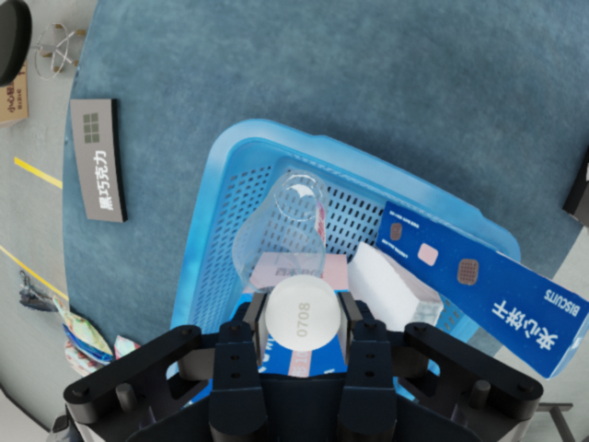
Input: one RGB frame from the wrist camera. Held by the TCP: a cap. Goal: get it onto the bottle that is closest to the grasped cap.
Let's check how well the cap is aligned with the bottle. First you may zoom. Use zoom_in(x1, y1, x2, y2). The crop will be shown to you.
zoom_in(220, 180, 450, 410)
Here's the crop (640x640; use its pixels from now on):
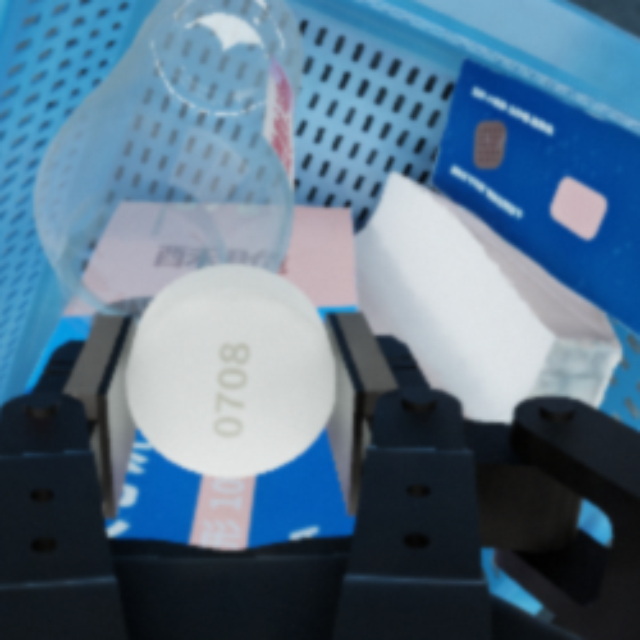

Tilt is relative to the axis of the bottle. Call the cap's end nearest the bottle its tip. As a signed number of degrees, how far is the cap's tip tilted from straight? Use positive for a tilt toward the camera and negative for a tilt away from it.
-15°

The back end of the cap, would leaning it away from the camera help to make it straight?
Yes

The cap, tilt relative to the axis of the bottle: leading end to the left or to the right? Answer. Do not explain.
Left

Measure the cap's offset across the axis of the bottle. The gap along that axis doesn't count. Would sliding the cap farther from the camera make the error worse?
Yes

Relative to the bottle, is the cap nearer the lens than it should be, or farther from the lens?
Farther
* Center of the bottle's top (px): [128, 298]
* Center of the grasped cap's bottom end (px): [230, 353]
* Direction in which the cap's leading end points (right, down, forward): [0.02, -0.12, 0.99]
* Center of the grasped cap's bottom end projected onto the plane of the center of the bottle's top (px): [233, 337]
